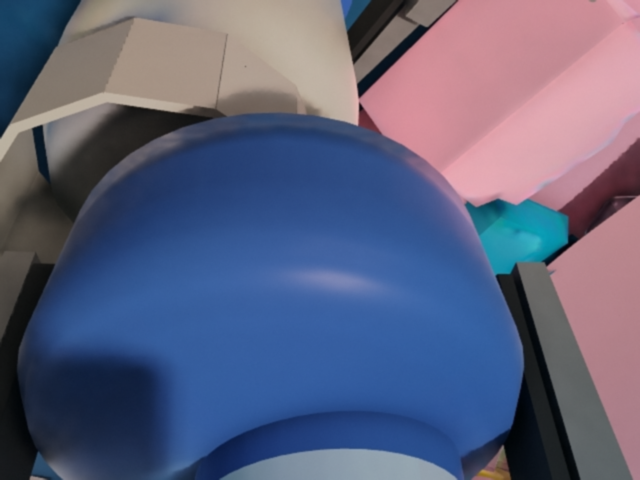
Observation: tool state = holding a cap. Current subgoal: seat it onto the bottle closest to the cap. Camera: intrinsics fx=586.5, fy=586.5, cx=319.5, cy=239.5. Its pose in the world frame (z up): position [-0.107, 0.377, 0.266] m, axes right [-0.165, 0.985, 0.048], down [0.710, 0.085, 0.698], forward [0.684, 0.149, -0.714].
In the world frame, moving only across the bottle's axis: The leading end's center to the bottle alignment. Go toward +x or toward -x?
+x
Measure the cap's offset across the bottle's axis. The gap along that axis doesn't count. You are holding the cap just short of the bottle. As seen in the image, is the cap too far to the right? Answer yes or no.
Yes
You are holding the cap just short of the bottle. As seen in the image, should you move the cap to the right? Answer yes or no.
No
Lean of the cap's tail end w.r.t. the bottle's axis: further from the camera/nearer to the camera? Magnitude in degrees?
nearer, 2°
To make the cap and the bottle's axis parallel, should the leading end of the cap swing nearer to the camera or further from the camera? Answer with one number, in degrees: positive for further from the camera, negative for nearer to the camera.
-2
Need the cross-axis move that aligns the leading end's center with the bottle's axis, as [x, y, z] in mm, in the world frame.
[1.8, -19.0, 0.0]
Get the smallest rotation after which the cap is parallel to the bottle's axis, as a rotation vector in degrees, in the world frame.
[0, 2, 0]
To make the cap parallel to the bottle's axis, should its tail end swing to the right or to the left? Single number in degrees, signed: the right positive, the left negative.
1
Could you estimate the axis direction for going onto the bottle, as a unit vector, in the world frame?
[0.00, 0.00, -1.00]
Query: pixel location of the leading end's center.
(278, 289)
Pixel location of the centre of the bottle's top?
(158, 245)
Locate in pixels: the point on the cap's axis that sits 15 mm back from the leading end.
(278, 372)
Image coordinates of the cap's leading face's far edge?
(255, 400)
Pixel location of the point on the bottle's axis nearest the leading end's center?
(149, 287)
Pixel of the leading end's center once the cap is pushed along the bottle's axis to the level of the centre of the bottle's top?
(278, 247)
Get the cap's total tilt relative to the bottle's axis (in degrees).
2°
